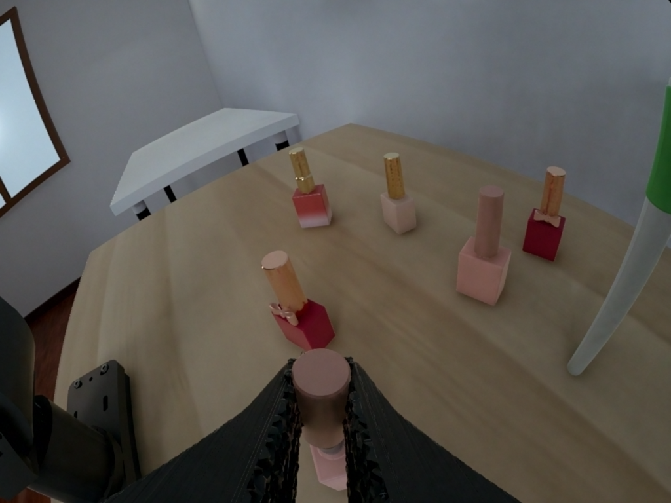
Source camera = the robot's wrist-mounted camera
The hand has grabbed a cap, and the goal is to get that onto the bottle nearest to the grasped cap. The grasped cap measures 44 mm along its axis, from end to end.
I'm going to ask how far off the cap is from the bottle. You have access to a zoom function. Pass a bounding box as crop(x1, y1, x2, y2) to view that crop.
crop(260, 340, 390, 470)
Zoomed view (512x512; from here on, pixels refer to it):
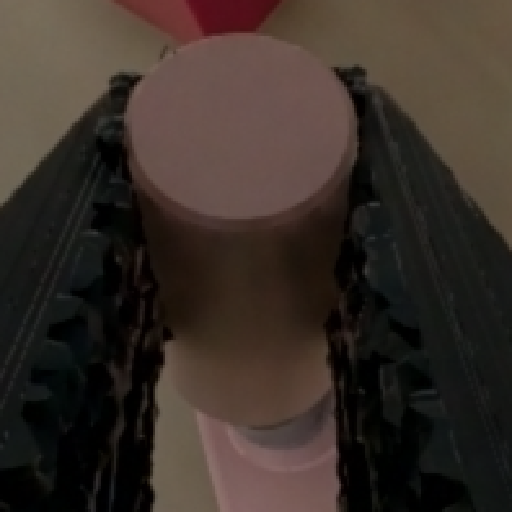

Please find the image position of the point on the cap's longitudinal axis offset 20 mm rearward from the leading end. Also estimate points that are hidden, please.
(247, 265)

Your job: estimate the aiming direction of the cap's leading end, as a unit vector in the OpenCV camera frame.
[-0.01, 0.80, 0.61]

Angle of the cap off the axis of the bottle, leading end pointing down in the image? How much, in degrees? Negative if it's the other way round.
2

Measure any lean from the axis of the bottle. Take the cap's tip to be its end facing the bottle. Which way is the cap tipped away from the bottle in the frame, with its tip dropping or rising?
dropping

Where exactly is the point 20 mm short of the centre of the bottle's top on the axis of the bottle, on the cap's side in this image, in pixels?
(212, 330)

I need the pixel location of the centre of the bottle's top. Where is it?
(265, 386)

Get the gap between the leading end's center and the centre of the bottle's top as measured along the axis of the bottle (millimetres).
13.0 mm

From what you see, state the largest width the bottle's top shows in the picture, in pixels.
97 px

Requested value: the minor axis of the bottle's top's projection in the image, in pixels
87 px

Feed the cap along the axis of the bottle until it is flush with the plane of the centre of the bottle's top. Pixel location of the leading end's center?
(282, 378)

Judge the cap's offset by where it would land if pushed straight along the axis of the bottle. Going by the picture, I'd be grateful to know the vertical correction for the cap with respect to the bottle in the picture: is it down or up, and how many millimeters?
Down, 0.8 mm

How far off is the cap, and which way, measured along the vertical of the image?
0.8 mm toward the top

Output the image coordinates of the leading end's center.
(251, 343)

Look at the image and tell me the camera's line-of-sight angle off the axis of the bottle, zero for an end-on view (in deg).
21 degrees

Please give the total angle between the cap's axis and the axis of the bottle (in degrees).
13 degrees

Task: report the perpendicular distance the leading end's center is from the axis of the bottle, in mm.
2.0 mm
